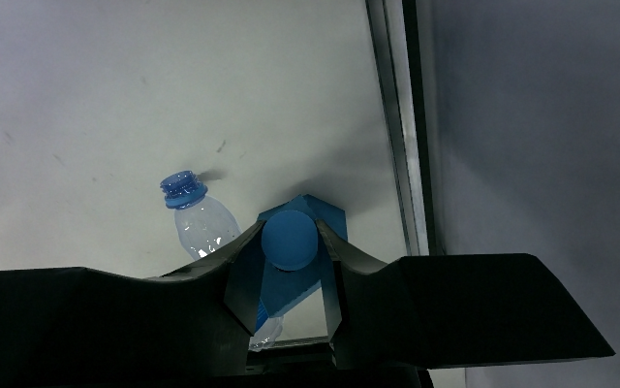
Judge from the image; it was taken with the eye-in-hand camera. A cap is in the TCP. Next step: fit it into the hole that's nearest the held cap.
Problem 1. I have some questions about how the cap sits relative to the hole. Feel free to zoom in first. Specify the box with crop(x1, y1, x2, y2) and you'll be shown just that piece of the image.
crop(240, 190, 370, 320)
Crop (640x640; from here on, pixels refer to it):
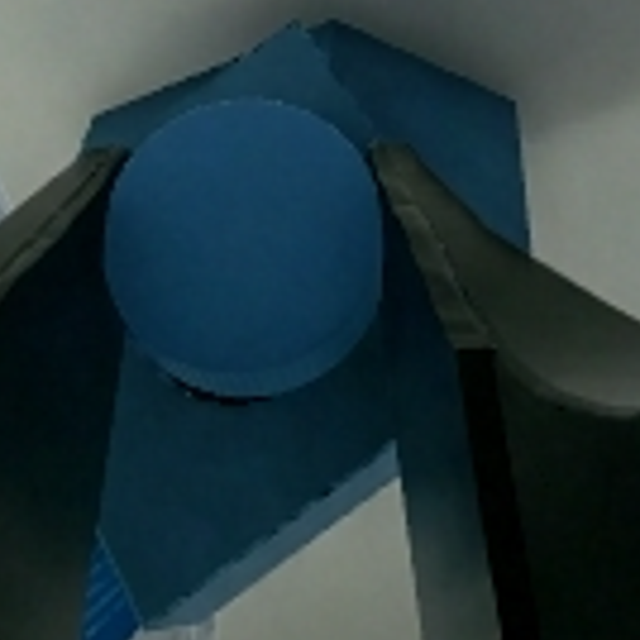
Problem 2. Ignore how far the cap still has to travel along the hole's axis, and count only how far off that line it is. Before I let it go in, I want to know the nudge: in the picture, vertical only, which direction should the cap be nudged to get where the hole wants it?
Up
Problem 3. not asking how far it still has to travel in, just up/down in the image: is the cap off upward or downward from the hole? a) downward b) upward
a
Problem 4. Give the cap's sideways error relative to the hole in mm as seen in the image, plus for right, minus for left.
+8 mm
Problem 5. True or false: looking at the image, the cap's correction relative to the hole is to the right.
False
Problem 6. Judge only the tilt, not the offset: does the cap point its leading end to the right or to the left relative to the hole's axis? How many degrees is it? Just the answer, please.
11 deg left
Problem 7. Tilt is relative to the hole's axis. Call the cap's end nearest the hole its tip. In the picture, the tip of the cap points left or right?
left
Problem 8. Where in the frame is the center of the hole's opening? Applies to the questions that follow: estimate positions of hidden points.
[241, 269]
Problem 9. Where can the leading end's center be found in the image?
[252, 258]
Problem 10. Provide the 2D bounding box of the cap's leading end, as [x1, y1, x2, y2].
[117, 134, 386, 397]
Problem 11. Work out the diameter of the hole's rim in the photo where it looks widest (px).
265
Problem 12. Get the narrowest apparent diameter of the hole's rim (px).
239
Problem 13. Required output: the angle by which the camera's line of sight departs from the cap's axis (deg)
18
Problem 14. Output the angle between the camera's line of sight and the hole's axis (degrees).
22
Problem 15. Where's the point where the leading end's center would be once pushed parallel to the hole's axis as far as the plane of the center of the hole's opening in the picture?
[297, 296]
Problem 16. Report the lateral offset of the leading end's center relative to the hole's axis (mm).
9
